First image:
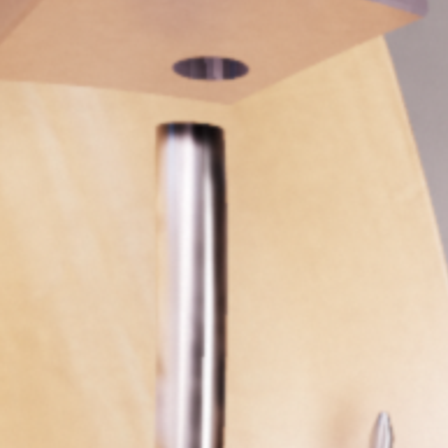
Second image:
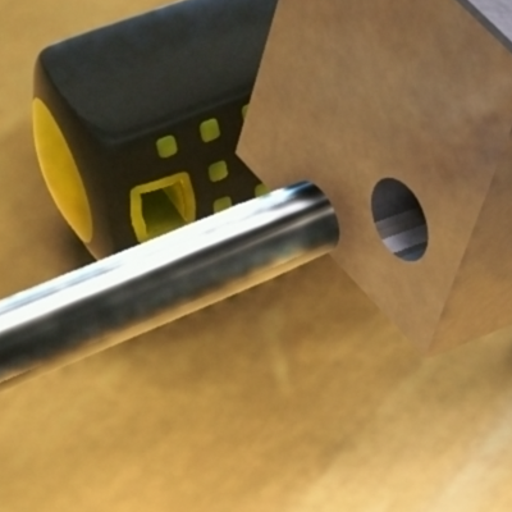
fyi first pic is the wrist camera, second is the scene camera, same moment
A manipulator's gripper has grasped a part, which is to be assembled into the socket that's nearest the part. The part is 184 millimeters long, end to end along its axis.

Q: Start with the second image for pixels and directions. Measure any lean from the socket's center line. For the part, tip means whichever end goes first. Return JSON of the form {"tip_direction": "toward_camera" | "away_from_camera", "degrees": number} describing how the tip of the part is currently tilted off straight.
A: {"tip_direction": "toward_camera", "degrees": 4}

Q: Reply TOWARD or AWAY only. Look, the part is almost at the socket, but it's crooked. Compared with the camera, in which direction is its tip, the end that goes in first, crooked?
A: TOWARD

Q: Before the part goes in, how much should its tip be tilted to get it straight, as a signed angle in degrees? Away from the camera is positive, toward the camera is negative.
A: +4°

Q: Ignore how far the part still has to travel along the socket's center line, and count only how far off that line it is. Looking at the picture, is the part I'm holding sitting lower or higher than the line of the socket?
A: higher

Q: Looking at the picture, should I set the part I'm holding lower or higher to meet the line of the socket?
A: lower

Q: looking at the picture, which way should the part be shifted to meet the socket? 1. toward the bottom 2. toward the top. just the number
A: 1

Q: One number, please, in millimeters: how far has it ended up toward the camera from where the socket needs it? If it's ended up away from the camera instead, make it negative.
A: -2 mm

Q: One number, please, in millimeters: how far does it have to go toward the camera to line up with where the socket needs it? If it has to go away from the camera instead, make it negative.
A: +2 mm

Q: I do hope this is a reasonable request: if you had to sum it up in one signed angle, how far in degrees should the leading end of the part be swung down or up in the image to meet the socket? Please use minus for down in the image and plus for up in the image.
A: -2°

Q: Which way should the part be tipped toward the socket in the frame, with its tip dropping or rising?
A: dropping
